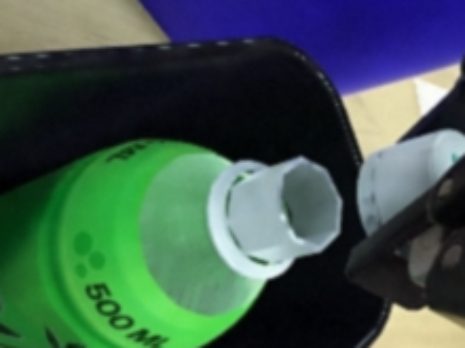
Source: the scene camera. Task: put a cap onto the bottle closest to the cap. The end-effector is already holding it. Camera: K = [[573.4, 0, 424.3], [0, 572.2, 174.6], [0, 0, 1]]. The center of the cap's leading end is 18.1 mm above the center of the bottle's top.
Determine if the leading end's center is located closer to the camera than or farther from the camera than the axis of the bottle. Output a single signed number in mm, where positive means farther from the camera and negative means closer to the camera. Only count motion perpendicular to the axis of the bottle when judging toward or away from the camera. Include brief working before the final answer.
Leading end at (394, 207), bottle at (311, 203)
Gap along the axis ≈ 18.1 mm
Pushed straight on, it lands at (339, 222)
Its miss has a component of 22.2 px farther from the camera
Scale that way ≈ 2.52 px/mm
Offset = 22.2 / 2.52 = 8.8 mm
Answer: 8.8
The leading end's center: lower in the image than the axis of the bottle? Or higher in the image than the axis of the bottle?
Lower
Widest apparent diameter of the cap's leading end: 119 px
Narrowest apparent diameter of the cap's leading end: 66 px
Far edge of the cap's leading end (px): (424, 198)
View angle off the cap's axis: 56°
